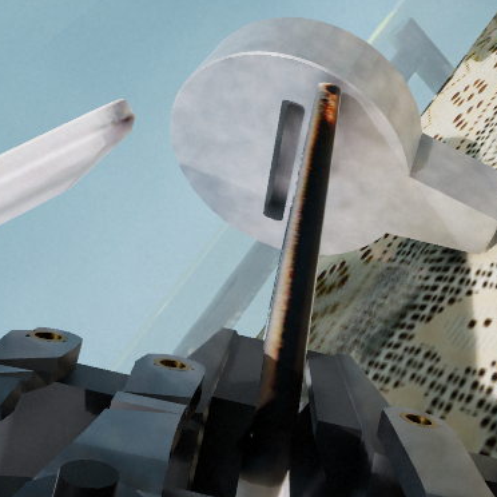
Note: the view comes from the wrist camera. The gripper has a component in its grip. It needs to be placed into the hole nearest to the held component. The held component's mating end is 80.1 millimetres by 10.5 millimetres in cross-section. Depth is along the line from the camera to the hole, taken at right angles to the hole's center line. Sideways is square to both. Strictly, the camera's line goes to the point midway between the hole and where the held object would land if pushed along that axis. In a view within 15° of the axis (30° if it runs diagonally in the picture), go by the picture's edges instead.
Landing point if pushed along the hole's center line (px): (317, 143)
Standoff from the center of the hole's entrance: 5.1 mm
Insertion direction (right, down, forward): [0.34, -0.61, 0.72]
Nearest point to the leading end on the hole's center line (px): (278, 172)
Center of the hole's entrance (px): (282, 166)
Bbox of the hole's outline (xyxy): [263, 100, 304, 220]
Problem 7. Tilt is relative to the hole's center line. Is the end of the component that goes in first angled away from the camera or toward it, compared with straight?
away
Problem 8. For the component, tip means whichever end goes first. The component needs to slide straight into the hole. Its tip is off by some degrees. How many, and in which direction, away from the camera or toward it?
8 degrees, away from the camera.
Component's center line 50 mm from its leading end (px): (301, 219)
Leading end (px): (314, 149)
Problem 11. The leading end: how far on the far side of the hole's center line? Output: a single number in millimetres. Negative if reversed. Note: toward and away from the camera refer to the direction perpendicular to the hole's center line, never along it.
-24.6
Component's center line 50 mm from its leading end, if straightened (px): (276, 220)
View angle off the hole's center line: 44°
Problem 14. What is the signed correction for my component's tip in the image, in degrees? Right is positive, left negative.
10°
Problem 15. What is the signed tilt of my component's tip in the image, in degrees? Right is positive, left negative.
-10°
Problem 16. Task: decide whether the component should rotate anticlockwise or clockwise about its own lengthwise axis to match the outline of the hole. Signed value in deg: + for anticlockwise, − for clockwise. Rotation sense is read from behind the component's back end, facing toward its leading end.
0
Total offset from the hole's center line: 26.4 mm
